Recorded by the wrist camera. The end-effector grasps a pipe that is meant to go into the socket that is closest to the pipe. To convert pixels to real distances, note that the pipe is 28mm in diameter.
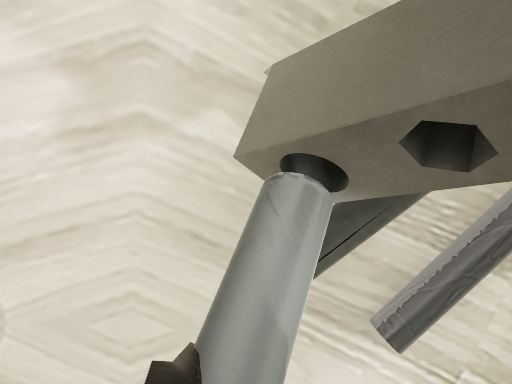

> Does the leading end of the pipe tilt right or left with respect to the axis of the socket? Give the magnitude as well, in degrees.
0.3° left
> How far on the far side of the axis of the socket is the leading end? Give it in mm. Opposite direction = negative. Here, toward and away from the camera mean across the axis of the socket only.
-6.1
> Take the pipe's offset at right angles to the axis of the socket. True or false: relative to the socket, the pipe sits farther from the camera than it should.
False
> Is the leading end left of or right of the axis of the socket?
Left
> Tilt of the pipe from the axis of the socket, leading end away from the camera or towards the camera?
Away
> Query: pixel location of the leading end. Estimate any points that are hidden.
(296, 197)
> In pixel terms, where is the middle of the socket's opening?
(313, 173)
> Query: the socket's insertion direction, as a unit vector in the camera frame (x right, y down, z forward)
[0.34, -0.85, 0.40]
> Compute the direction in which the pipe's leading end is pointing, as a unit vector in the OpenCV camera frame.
[0.31, -0.71, 0.63]
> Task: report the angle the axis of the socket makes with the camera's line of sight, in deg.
62.1
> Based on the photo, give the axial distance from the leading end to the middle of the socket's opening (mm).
15.4
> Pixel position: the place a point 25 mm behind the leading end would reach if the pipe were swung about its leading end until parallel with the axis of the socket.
(275, 257)
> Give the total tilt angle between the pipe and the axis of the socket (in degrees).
15.8
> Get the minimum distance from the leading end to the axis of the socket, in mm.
6.9
